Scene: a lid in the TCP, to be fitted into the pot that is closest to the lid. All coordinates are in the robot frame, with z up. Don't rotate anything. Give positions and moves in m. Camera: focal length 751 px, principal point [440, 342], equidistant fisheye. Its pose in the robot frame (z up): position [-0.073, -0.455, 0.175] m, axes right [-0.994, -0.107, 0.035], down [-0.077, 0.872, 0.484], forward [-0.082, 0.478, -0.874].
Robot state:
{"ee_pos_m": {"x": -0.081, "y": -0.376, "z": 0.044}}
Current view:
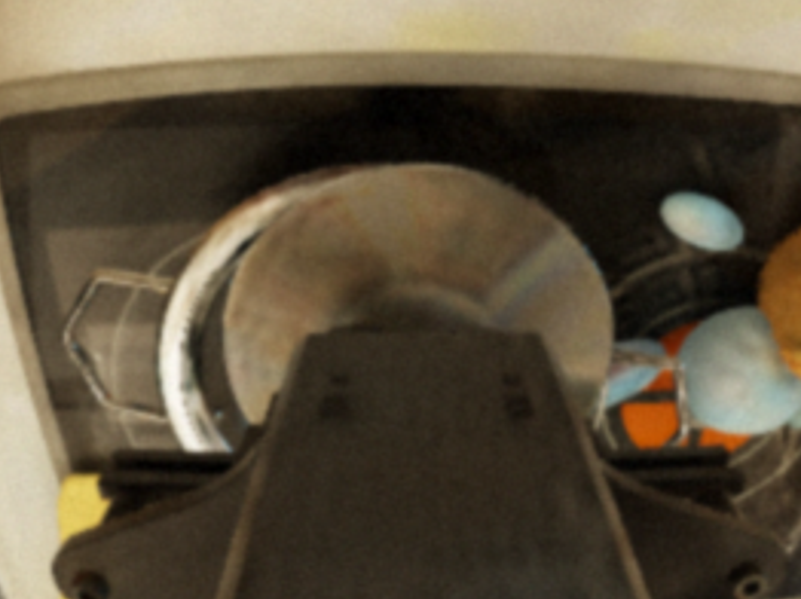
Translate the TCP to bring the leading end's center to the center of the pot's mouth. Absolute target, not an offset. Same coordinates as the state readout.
{"x": -0.074, "y": -0.364, "z": 0.041}
